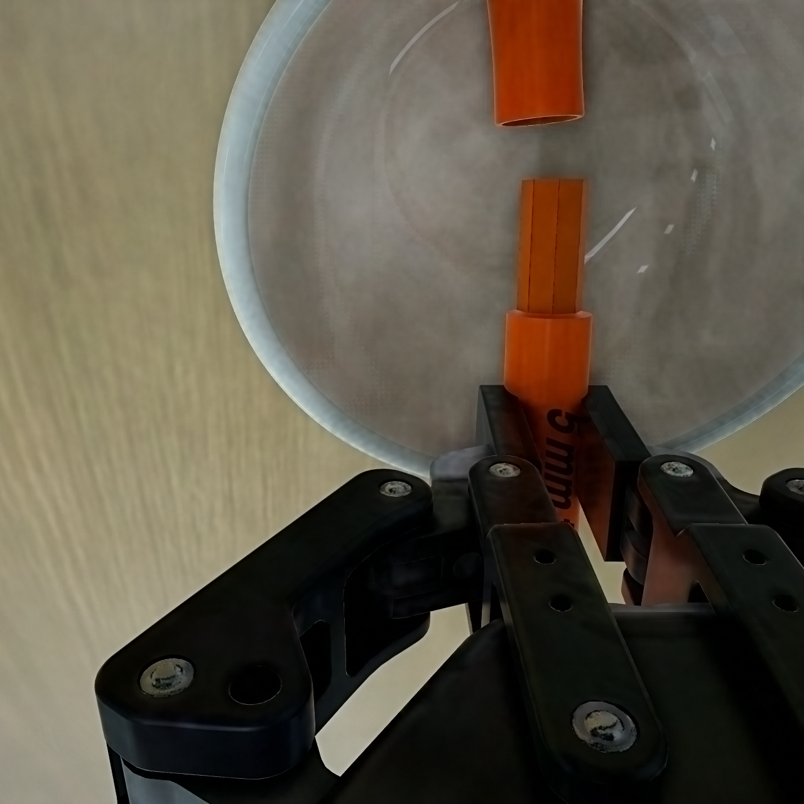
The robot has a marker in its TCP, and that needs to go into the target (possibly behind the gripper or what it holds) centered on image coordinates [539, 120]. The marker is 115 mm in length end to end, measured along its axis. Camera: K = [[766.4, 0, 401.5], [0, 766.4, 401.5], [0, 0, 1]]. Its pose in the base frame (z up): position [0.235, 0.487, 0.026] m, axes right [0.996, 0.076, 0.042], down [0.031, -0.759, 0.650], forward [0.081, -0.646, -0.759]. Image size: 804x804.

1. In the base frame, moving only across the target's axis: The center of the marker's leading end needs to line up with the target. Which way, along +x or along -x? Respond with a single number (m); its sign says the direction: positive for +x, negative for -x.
-0.003

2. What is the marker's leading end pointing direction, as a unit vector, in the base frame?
[-0.04, 0.89, -0.45]

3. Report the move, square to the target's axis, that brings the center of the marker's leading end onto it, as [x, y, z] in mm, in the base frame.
[-2.6, -0.7, -0.6]

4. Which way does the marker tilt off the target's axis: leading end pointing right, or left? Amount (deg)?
4.9 deg right

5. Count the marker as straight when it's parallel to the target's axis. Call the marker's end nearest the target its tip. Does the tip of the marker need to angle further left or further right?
Further left

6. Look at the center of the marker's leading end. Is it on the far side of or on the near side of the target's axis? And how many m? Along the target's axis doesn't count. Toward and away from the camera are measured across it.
0.000 m

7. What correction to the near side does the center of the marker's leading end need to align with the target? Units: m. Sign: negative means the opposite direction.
0.000

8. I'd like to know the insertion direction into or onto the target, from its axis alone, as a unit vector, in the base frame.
[-0.13, 0.89, -0.45]
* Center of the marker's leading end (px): (555, 180)
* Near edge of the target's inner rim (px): (538, 117)
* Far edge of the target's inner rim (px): (539, 124)
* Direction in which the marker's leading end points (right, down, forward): [0.00, -0.97, -0.24]
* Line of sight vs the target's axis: 85.0 deg
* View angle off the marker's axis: 87.8 deg
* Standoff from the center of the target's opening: 0.012 m
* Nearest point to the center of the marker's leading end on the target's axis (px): (541, 181)
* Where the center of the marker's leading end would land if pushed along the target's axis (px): (553, 119)
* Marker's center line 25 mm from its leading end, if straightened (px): (559, 303)
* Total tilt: 5.1 deg
